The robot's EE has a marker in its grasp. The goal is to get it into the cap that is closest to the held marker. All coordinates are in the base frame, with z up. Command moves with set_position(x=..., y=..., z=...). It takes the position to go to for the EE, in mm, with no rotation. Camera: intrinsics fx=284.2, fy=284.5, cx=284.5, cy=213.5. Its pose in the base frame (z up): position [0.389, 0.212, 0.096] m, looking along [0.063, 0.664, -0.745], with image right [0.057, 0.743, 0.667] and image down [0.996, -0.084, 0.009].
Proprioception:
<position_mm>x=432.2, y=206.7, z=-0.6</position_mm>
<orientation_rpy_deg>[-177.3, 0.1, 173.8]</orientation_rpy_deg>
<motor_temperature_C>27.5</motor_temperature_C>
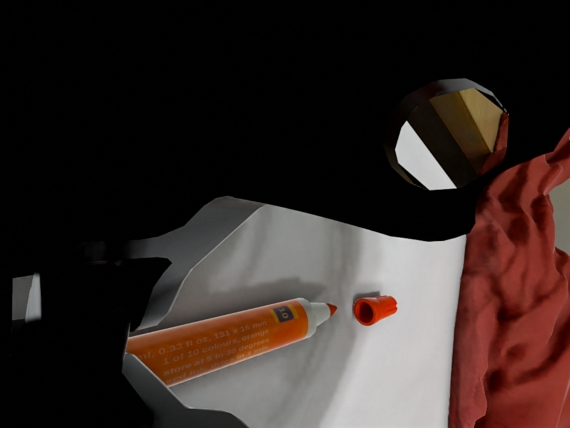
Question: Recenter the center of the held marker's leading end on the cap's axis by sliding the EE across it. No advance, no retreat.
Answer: set_position(x=439.8, y=205.6, z=-2.8)
